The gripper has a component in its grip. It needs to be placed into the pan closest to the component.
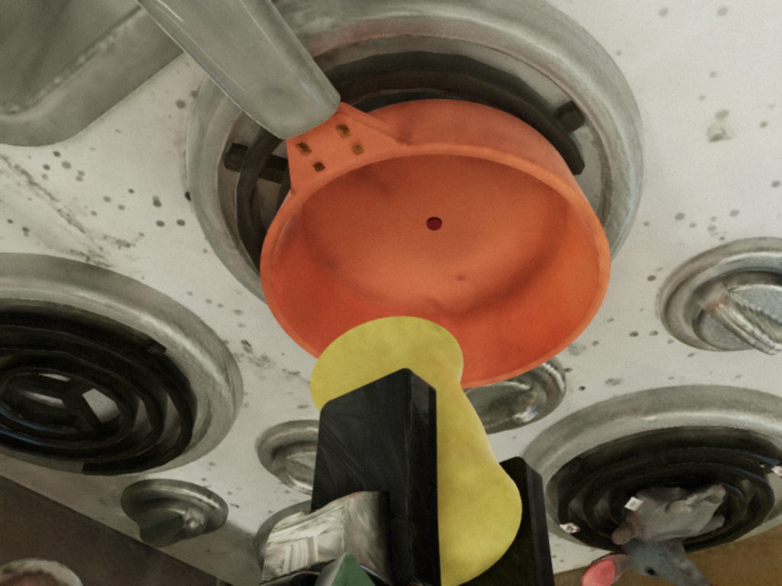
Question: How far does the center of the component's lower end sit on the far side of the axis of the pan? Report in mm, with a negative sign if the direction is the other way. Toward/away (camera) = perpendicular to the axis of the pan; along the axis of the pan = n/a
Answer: -6.8

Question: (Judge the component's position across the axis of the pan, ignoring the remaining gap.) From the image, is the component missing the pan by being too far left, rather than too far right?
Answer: Yes

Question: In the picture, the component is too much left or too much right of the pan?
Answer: Too much left

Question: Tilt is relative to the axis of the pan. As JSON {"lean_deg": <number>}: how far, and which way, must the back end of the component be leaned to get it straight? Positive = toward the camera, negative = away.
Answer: {"lean_deg": -10}

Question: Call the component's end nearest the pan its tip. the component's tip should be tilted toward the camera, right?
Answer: yes

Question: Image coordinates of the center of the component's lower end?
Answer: (387, 376)

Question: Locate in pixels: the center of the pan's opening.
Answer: (433, 286)

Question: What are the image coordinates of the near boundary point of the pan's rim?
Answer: (439, 154)

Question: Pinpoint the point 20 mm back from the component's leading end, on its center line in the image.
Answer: (408, 443)

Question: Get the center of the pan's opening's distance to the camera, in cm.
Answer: 19.3 cm

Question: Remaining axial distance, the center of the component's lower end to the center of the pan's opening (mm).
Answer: 33.8 mm

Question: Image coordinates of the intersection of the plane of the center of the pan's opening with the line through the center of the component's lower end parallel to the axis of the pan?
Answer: (392, 267)

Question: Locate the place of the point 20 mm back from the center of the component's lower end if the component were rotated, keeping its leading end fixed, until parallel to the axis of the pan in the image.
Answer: (384, 455)
